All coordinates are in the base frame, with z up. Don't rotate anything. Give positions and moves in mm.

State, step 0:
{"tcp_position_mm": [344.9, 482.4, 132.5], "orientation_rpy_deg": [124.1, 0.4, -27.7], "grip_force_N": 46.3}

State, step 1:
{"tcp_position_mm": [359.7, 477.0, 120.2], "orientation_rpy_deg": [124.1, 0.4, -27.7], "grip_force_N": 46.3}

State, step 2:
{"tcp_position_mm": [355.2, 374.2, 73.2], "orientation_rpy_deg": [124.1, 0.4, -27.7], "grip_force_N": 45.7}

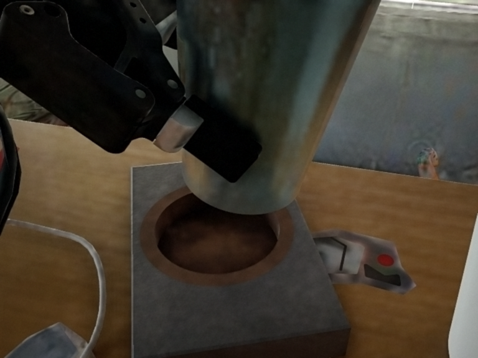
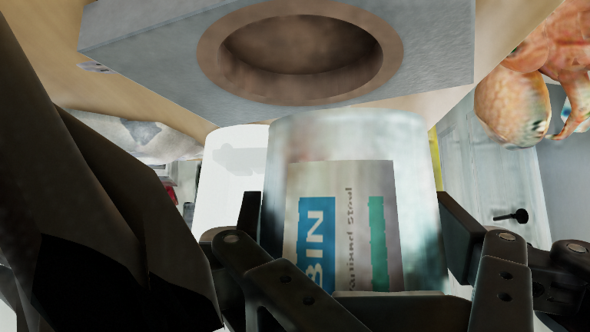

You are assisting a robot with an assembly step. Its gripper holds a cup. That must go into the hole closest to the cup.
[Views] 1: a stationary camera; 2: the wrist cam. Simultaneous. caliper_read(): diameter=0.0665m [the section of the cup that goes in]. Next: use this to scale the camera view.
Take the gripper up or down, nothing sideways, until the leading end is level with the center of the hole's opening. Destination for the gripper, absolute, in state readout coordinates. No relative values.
[355.2, 374.2, 50.1]
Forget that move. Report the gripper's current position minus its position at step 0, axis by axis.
[10.3, -108.2, -59.3]
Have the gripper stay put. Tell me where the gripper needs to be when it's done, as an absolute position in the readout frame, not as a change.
[355.2, 374.2, 73.2]
